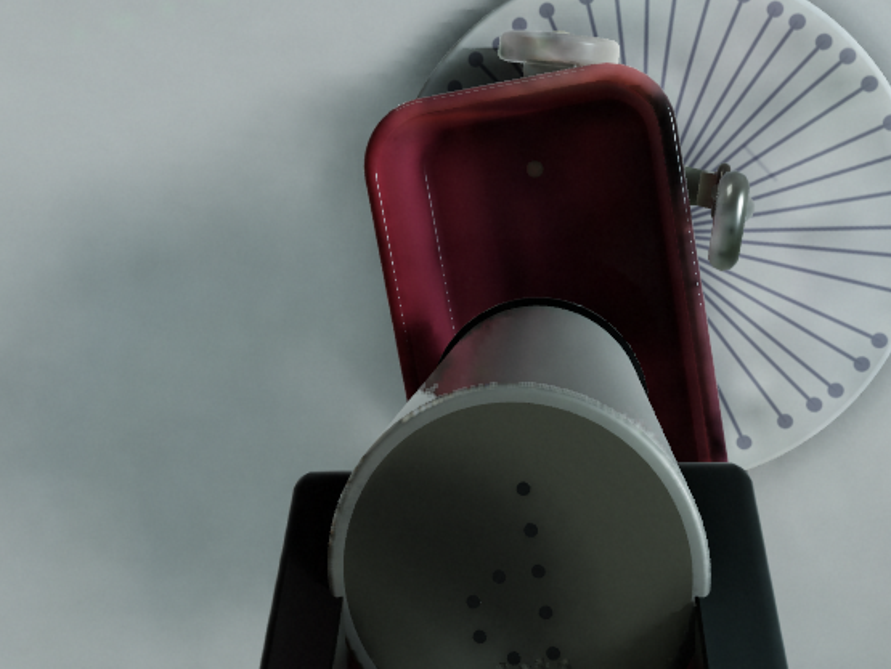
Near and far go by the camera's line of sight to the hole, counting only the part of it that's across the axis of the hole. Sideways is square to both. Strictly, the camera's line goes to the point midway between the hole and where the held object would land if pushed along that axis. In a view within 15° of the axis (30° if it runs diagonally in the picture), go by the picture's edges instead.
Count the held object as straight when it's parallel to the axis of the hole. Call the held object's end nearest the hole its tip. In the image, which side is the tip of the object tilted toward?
Left
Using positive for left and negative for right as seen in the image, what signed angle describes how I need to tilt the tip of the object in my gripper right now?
-3°
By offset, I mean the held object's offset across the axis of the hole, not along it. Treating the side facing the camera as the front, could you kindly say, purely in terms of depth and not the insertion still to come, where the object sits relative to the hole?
Behind it
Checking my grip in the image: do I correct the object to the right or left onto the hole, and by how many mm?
Right, 1.9 mm
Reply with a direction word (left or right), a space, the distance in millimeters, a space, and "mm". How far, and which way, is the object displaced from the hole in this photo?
left 1.9 mm
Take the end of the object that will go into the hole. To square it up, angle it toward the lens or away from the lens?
Toward the lens
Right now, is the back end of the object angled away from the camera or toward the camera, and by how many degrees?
Toward the camera, 7 degrees
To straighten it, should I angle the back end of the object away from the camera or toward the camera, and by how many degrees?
Away from the camera, 7 degrees
